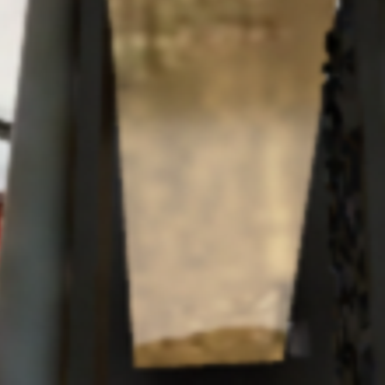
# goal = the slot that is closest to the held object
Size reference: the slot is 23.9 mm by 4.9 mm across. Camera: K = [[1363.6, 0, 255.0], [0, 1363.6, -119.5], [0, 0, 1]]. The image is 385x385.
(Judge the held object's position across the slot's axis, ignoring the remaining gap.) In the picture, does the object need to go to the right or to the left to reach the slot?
It needs to go to the right.
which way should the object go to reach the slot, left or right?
right
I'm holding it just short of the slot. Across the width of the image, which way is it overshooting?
To the left.
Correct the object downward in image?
No
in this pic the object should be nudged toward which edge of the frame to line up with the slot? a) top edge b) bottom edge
a
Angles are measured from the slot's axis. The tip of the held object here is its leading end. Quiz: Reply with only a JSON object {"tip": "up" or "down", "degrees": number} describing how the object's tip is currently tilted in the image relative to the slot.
{"tip": "down", "degrees": 7.3}
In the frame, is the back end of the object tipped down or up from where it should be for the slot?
up
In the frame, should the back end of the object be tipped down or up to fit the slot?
down
